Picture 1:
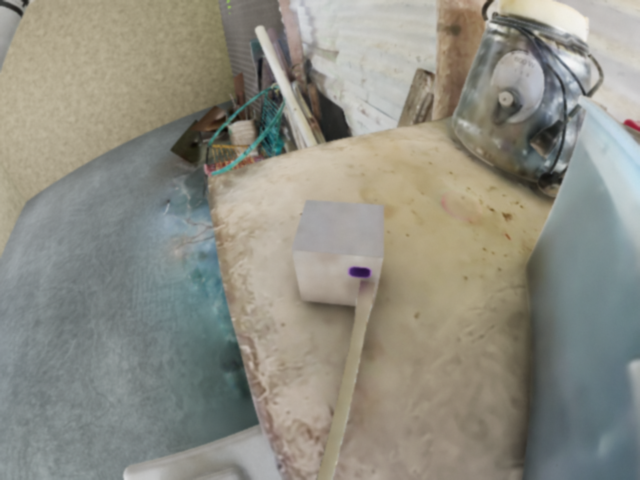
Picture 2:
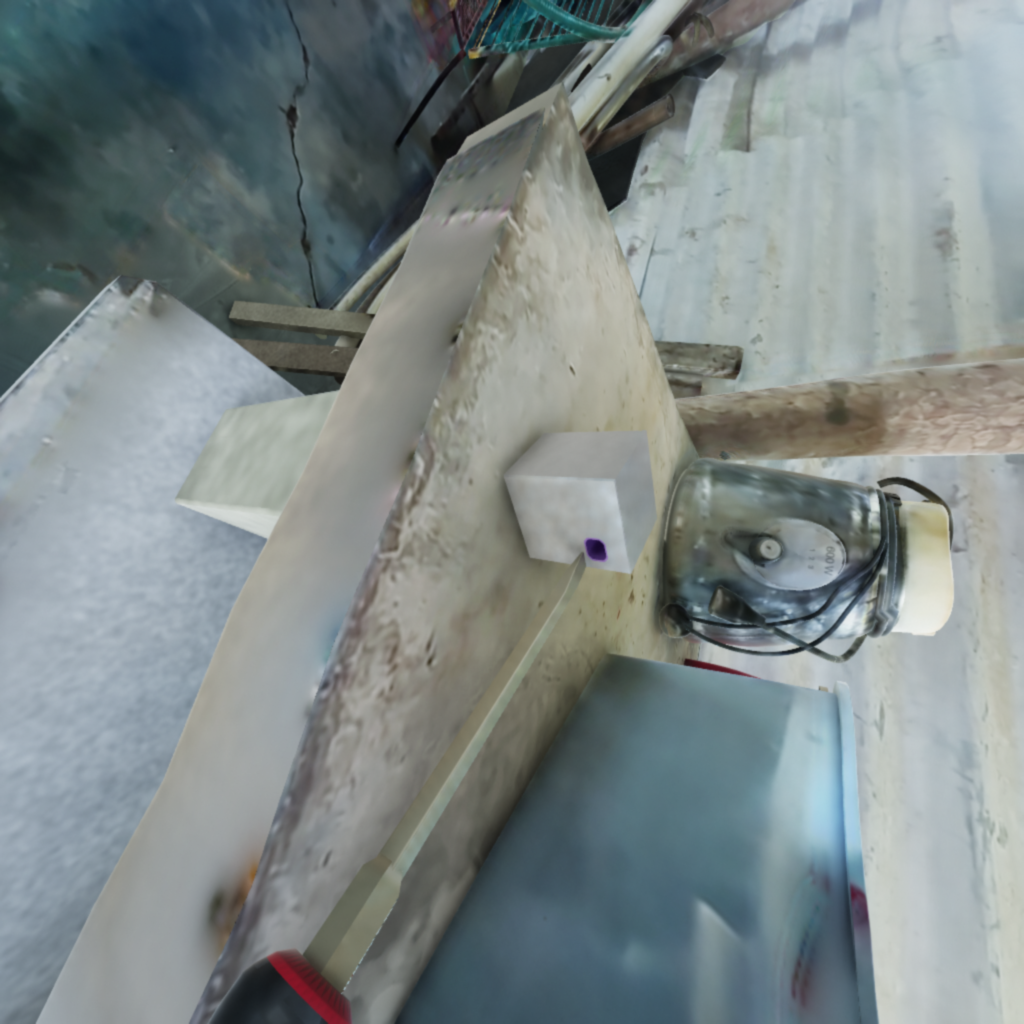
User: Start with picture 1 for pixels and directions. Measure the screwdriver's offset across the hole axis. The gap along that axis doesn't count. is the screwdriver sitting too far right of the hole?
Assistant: yes
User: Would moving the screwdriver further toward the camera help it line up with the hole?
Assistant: Yes
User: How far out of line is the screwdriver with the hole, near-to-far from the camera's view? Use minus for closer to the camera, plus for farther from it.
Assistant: +5.7 mm
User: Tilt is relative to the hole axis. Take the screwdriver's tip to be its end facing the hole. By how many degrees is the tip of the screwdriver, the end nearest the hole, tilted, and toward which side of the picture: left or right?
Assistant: 4.7° to the right
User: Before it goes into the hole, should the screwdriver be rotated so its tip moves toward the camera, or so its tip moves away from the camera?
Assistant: It should be rotated so its tip moves toward the camera.
